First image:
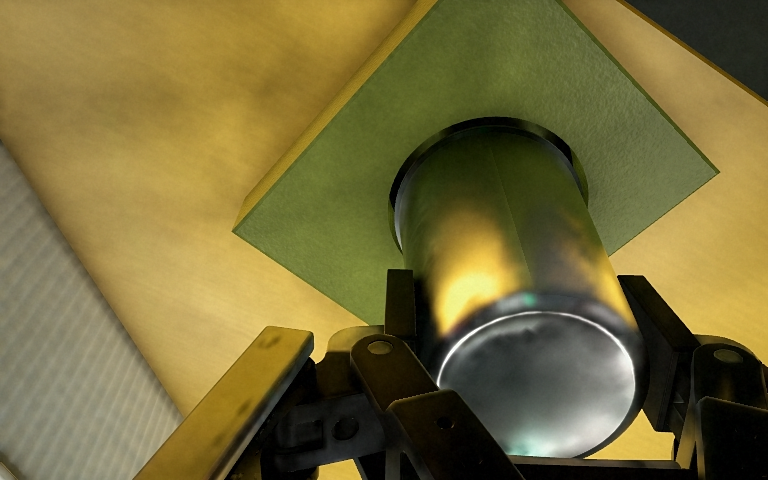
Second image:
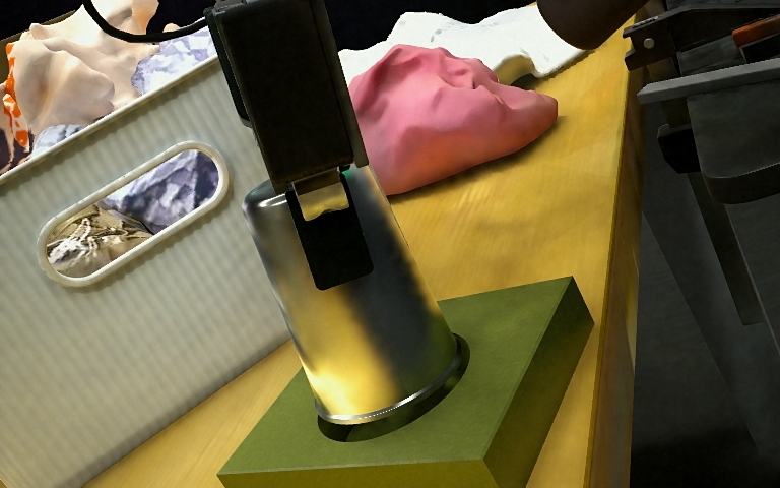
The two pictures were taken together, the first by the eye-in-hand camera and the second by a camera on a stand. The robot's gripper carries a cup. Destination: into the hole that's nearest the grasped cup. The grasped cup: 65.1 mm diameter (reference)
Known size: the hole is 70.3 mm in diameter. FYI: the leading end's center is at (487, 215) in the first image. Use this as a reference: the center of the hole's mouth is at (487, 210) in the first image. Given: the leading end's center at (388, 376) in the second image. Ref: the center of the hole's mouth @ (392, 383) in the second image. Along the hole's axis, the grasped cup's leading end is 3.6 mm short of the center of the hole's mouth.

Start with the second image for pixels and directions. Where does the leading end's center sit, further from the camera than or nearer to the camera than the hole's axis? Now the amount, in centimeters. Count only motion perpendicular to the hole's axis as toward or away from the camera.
0.03 cm further
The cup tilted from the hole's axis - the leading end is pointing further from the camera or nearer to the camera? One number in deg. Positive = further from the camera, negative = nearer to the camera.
-1.4
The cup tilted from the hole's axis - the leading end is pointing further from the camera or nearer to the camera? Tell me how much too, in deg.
1.4° nearer
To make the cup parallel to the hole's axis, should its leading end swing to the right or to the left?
right
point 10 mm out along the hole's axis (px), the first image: (491, 225)
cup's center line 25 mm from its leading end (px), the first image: (497, 249)
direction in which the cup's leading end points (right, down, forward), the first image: [0.03, -0.46, 0.89]
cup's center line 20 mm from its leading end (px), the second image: (370, 334)
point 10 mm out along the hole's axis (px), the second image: (381, 364)
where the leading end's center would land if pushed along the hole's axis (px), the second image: (392, 382)
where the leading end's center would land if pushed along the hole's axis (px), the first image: (486, 210)
